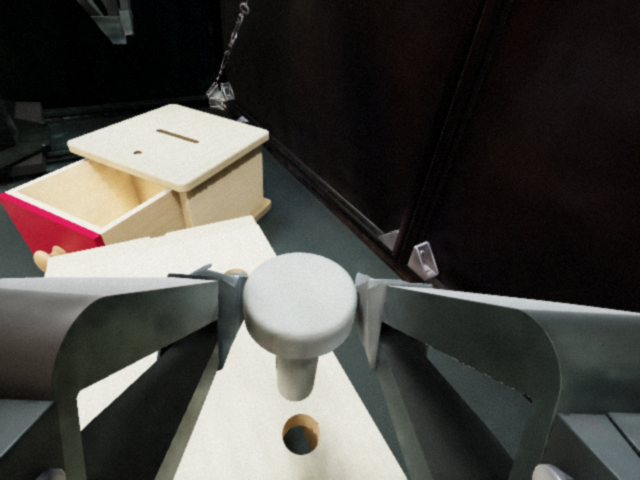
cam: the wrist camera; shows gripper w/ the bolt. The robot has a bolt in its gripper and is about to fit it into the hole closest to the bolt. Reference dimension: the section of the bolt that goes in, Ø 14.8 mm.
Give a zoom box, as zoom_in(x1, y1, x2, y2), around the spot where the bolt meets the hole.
zoom_in(190, 250, 420, 480)
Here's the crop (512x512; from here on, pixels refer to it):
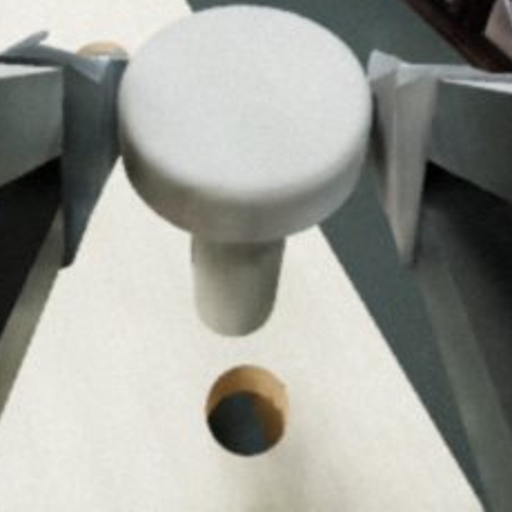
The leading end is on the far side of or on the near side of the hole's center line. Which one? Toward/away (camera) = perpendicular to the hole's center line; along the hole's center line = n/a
far side
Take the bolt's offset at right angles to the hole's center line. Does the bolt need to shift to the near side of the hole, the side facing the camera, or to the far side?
near
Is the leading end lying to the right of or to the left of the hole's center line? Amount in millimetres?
4.6 mm left
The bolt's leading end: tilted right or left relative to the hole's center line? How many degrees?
1° right
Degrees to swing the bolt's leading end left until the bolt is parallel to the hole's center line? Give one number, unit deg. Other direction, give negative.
1
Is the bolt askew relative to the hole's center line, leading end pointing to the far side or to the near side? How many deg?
1° to the near side
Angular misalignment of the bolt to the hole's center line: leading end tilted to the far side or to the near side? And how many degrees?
1° to the near side
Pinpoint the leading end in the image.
(234, 297)
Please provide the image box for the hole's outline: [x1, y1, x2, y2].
[205, 365, 289, 455]
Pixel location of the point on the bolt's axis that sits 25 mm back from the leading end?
(239, 216)
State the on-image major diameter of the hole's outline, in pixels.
92
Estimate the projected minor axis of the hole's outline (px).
84
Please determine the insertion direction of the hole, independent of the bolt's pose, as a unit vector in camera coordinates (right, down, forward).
[-0.09, 0.76, 0.64]
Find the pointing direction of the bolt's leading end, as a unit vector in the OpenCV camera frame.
[-0.08, 0.77, 0.63]
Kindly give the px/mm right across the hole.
5.4
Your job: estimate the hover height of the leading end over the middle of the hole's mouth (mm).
21.0
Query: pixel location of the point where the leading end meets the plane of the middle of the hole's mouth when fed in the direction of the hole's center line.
(230, 350)
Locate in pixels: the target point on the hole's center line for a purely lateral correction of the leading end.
(254, 358)
